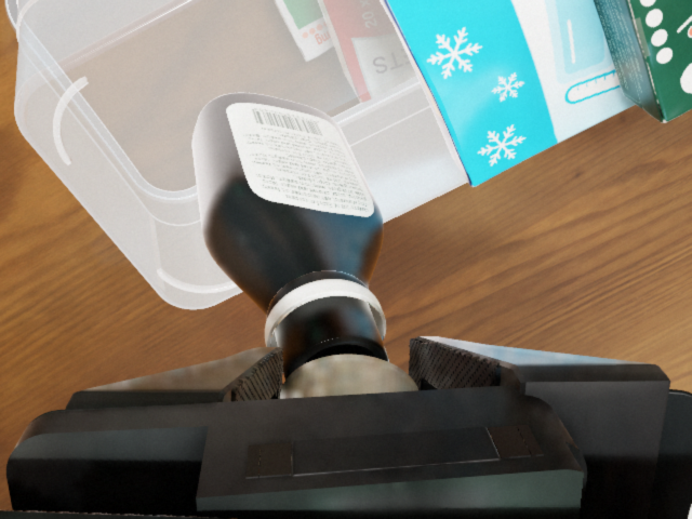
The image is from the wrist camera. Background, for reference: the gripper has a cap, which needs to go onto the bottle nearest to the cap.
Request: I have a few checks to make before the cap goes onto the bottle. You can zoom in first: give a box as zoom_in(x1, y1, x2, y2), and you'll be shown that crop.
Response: zoom_in(230, 230, 490, 490)
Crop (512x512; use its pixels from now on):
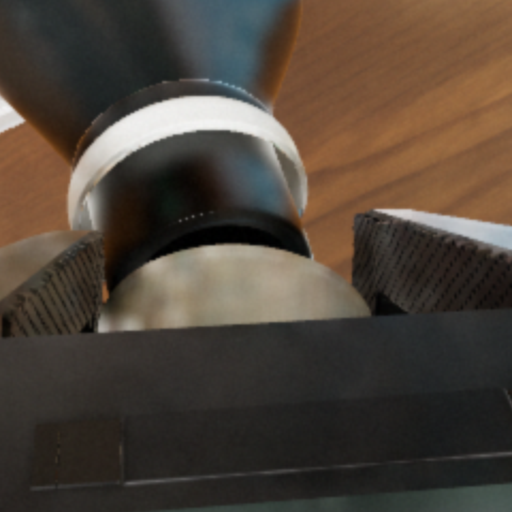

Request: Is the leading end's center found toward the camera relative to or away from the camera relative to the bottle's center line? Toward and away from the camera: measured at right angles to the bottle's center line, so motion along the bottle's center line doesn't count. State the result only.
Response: Toward
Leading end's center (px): (236, 334)
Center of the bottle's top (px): (213, 285)
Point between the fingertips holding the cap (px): (229, 262)
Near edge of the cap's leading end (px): (209, 244)
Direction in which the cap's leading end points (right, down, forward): [0.02, -0.67, 0.74]
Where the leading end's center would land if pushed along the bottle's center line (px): (213, 257)
